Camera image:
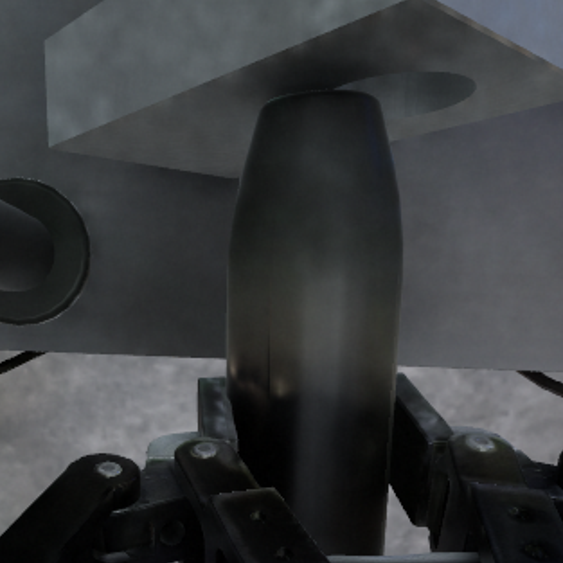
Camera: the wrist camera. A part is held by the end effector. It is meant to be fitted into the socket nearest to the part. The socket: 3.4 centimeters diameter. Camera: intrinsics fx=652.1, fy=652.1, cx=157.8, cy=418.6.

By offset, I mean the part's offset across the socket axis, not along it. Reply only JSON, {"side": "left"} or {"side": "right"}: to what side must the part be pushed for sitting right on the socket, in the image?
{"side": "right"}

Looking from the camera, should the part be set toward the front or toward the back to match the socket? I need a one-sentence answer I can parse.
It should be set toward the back.

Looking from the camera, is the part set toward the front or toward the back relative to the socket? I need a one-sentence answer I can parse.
It is set toward the front.

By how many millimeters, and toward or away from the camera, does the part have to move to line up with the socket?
15.2 mm away from the camera.

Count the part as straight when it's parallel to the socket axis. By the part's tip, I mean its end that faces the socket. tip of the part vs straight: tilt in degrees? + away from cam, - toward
-6°

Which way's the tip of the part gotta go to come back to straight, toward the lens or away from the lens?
Away
